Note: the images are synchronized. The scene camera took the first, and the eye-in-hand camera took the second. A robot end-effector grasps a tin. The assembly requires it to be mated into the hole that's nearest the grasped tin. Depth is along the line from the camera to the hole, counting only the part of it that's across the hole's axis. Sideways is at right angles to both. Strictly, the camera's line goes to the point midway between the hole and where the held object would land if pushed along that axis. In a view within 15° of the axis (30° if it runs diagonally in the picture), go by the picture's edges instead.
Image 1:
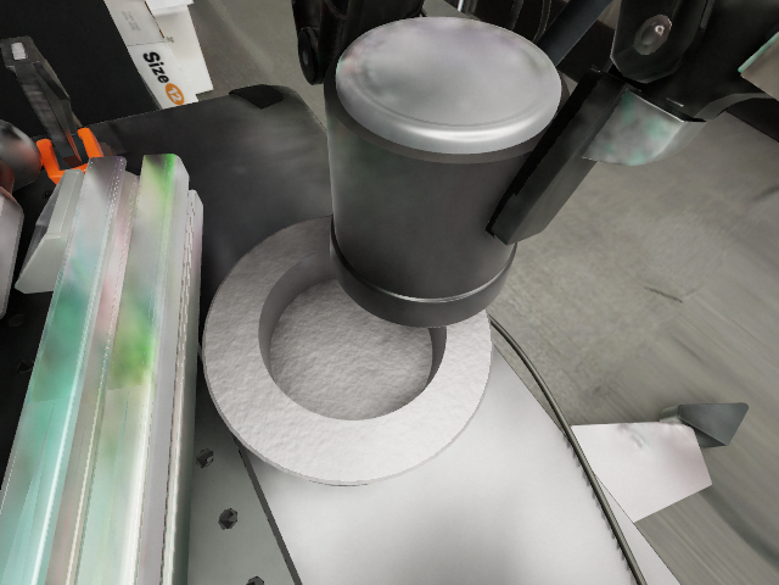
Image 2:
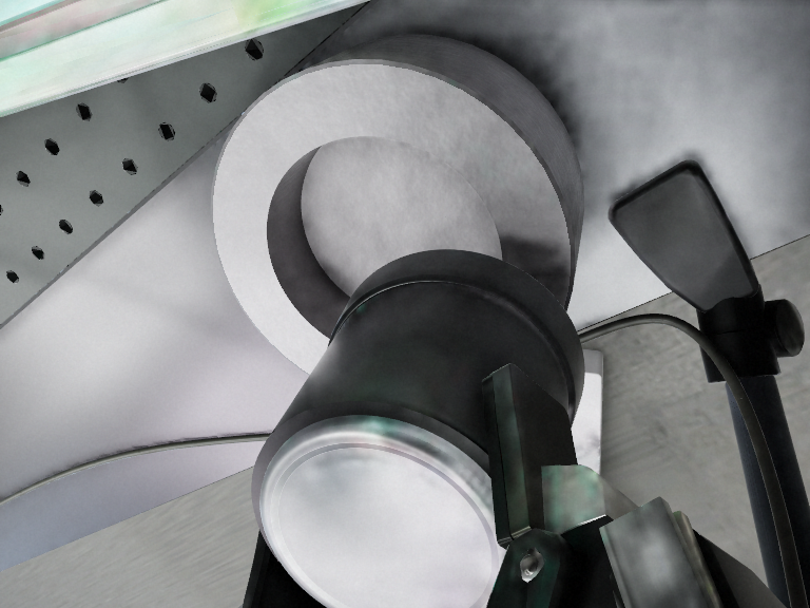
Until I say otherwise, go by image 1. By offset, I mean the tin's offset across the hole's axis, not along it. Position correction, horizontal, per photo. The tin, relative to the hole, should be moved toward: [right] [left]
Left

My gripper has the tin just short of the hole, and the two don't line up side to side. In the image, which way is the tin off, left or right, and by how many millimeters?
Right, 19.3 mm

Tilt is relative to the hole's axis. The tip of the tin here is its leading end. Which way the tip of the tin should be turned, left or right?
It should be turned to the left.

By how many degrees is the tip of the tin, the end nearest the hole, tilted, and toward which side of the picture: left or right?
6° to the right

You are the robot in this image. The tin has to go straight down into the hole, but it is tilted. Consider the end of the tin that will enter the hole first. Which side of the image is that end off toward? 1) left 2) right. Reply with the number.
2

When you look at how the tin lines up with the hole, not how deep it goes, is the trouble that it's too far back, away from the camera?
Yes

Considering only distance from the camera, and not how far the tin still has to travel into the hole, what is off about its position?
It is too far from the camera
